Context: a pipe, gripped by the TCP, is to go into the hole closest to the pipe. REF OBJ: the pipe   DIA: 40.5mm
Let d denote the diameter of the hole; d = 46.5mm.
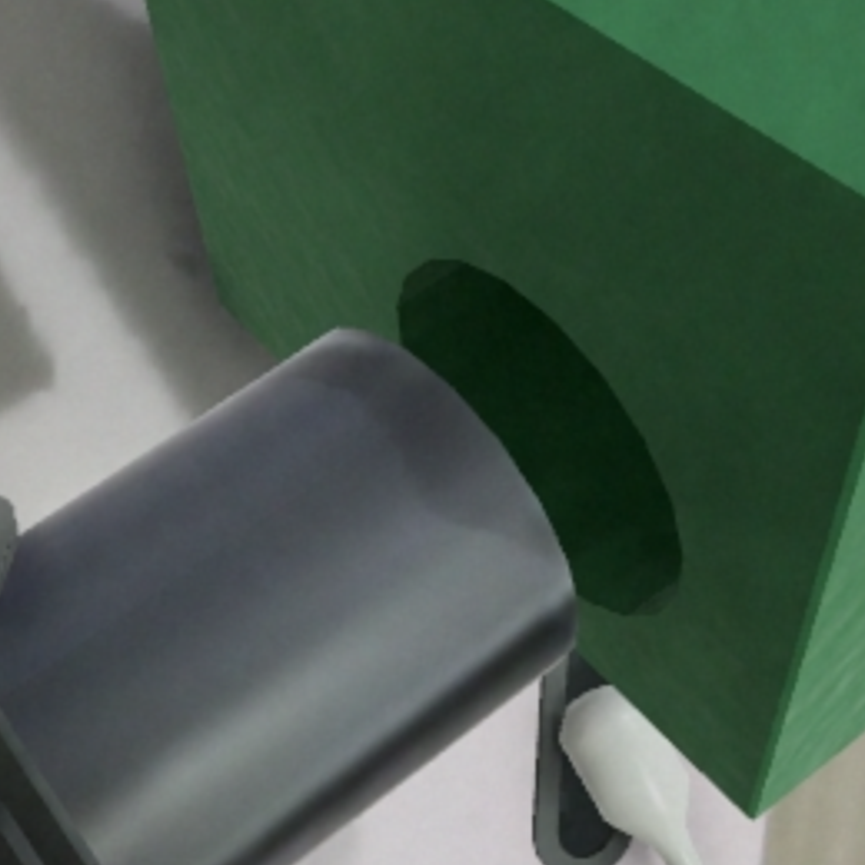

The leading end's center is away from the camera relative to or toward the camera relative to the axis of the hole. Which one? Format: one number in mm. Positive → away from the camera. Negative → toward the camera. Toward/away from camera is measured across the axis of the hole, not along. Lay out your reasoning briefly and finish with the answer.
Leading end at (435, 500), hole at (528, 442)
Gap along the axis ≈ 16.5 mm
Pushed straight in, it lands at (558, 415)
Its miss has a component of 40.2 px toward the camera
Scale that way ≈ 3.88 px/mm
Offset = 40.2 / 3.88 = 10.4 mm
So: -10.4
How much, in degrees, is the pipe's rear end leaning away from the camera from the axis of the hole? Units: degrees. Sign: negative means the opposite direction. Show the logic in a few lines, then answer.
If it were straight, the pipe would be seen about 71° from end-on
It's seen about 68° from end-on
Its rear end leans 71 - 68 = 3° toward the camera, so its leading end points away from the camera
So: -3
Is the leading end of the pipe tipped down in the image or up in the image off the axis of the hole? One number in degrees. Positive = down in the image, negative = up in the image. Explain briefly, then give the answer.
Leading end at (435, 500)
30 mm back along its center line: (200, 667)
If it were straight, that would be at (196, 664)
The difference has a component of 4.4 px down in the image
At about 10.3 px/mm, that's 4.4 / 10.3 = 0.4 mm
Its rear end leans asin(0.4 / 30) = 1° that way, so its leading end points up in the image
So: -1
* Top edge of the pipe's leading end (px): (319, 339)
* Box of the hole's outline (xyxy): [397, 259, 683, 615]
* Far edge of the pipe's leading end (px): (381, 538)
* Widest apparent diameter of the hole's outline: 422 px
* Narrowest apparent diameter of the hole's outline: 171 px
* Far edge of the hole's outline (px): (466, 484)
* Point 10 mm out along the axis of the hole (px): (458, 490)
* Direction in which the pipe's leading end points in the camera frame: [0.80, -0.54, 0.26]
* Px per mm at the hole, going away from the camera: 3.6
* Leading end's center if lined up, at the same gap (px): (412, 521)
